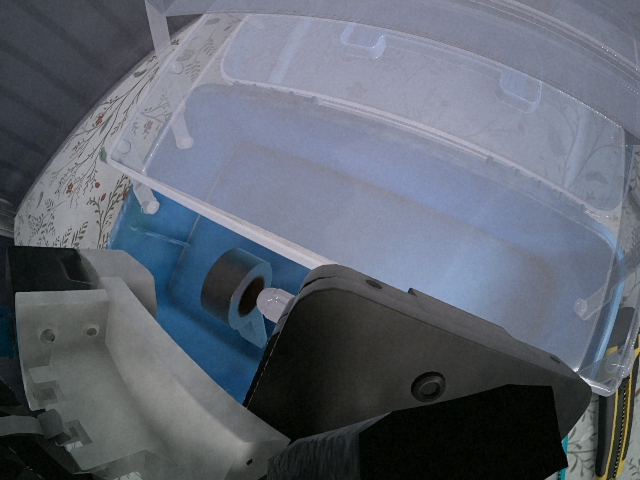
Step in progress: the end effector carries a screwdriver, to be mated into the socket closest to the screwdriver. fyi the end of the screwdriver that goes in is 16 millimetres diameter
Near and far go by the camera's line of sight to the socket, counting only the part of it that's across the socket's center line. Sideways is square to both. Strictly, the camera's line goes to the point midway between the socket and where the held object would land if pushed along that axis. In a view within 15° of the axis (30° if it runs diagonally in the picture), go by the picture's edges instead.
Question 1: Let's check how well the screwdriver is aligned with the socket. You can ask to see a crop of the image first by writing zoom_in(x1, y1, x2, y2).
zoom_in(220, 250, 320, 350)
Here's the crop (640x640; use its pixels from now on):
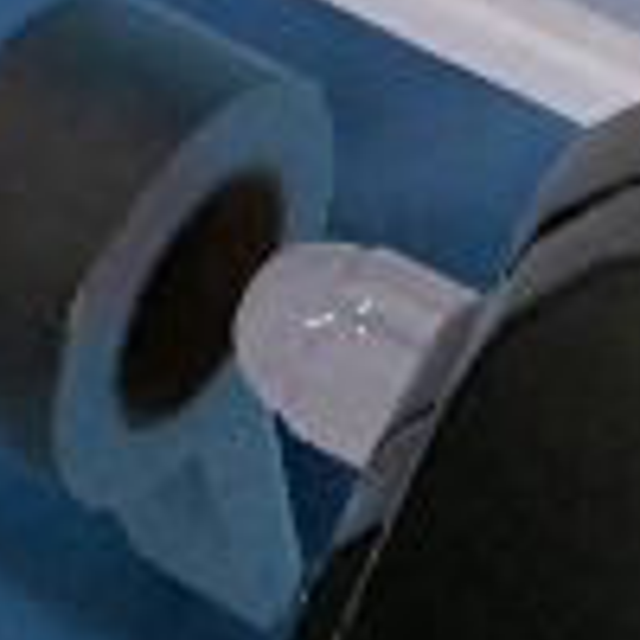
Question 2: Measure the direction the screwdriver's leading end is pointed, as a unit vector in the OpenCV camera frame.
[-0.90, -0.42, 0.11]
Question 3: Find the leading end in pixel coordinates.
[248, 293]
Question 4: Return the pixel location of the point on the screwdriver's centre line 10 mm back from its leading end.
[361, 350]
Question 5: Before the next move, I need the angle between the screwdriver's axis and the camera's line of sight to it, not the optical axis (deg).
78
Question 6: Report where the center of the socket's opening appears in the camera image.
[203, 298]
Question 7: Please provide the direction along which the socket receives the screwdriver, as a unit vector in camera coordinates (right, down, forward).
[-0.88, -0.38, 0.28]
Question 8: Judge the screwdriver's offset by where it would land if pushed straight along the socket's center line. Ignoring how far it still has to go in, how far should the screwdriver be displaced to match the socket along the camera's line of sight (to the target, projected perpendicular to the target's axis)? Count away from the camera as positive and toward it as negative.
-3.5 mm
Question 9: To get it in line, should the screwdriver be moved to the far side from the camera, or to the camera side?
To the camera side, 3.5 mm.
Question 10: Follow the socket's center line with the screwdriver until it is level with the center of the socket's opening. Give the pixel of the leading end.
[230, 283]
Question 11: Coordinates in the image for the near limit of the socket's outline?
[153, 271]
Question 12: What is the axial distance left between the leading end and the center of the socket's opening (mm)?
1.7
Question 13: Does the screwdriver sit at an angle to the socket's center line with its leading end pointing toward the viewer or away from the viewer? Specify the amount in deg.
10° toward
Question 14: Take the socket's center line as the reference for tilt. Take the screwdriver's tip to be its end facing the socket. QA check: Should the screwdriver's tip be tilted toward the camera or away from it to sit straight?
The tip should be tilted 10° away from the camera.
